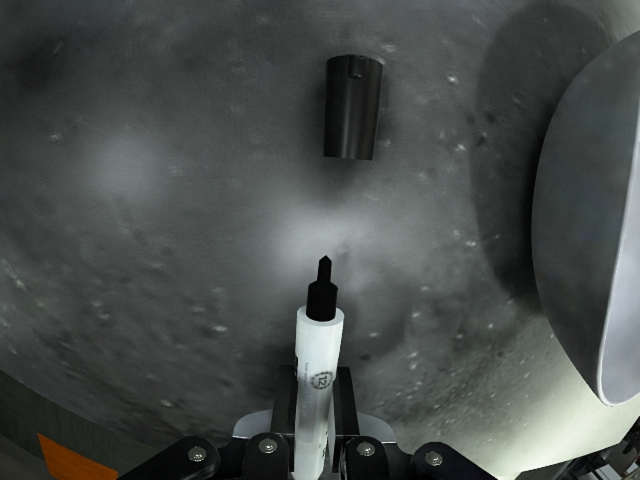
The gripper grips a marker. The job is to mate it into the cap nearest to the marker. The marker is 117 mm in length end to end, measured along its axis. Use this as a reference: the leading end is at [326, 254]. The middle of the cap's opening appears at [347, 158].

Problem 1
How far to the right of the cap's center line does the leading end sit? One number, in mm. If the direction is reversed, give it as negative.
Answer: -4

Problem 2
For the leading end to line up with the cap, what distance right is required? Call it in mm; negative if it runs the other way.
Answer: 4

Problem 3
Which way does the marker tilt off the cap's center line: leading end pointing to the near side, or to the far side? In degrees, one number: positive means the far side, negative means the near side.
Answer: -1

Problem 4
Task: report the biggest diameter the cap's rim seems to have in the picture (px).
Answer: 33 px

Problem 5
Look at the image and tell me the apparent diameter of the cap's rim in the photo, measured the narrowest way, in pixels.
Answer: 0 px

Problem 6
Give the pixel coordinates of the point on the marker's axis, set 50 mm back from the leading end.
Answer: [314, 379]

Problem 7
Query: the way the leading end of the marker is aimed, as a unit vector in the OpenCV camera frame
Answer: [0.08, -0.96, -0.27]

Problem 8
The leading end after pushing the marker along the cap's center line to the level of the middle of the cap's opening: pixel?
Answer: [333, 157]
